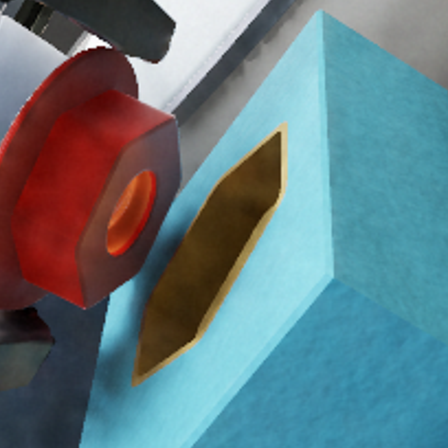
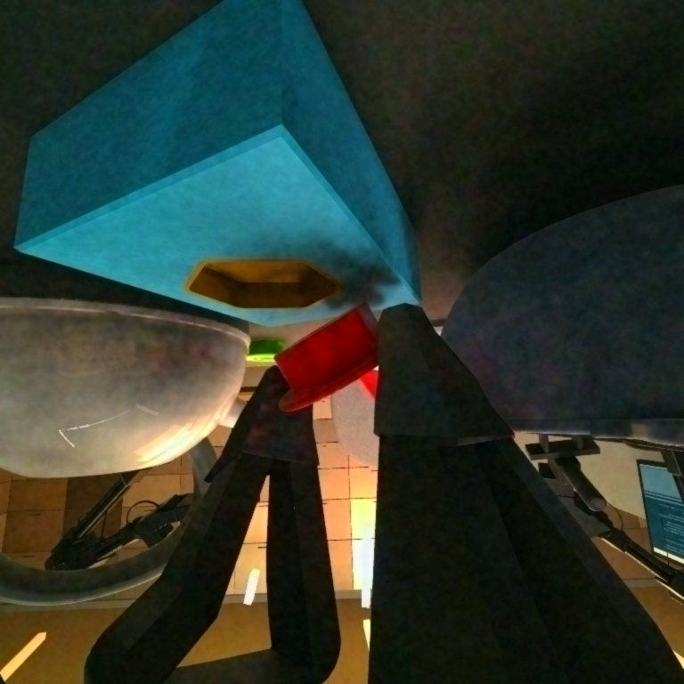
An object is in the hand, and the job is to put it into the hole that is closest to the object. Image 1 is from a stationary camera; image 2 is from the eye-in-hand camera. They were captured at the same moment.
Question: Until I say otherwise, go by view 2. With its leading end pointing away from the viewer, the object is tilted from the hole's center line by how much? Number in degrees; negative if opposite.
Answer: -11.9
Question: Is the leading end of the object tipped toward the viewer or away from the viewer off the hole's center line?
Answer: toward
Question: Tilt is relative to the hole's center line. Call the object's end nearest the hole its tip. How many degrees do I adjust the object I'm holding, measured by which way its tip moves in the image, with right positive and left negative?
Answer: 30.6°
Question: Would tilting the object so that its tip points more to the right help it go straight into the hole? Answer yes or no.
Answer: yes
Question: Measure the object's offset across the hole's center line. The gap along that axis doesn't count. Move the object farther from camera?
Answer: No
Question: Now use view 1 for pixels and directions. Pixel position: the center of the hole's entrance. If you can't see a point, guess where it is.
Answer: [209, 253]
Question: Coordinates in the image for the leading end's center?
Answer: [133, 213]
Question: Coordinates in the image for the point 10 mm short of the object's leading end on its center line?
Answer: [68, 183]
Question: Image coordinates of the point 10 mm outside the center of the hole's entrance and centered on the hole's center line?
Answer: [138, 211]
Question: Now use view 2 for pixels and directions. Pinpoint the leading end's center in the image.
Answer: [320, 328]
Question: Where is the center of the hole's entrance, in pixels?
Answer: [266, 289]
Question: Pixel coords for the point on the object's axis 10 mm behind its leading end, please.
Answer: [340, 362]
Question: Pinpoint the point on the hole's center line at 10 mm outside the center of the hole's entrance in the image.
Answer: [266, 332]
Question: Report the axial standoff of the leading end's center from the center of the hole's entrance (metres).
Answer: 0.008 m
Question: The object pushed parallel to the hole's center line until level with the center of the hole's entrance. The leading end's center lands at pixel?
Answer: [319, 298]
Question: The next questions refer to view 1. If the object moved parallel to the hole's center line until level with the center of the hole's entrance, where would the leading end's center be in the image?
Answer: [183, 243]
